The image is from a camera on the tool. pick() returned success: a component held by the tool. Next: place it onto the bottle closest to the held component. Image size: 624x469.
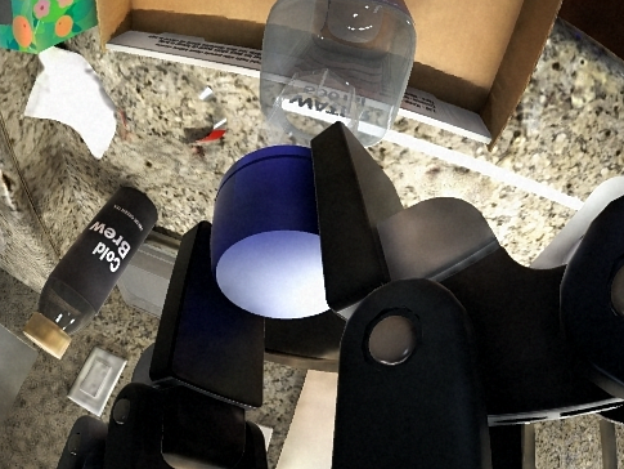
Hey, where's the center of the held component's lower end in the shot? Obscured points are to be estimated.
[286, 205]
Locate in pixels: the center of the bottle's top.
[309, 133]
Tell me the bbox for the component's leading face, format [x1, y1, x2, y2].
[217, 142, 356, 253]
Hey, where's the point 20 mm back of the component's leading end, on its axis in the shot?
[285, 275]
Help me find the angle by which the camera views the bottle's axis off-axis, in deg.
33°
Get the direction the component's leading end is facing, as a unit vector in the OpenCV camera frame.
[-0.01, -0.57, 0.82]
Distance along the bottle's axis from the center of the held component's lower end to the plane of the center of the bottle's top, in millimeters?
25.1 mm
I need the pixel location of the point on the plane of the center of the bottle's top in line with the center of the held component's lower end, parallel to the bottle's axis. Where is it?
[308, 144]
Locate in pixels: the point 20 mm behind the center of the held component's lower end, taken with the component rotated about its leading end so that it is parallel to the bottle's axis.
[260, 277]
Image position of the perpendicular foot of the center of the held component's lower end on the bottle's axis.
[287, 192]
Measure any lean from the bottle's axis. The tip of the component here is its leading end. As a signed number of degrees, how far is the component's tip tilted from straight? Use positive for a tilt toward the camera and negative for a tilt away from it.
-8°
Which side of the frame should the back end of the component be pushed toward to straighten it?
Left
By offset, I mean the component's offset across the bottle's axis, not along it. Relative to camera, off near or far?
Far
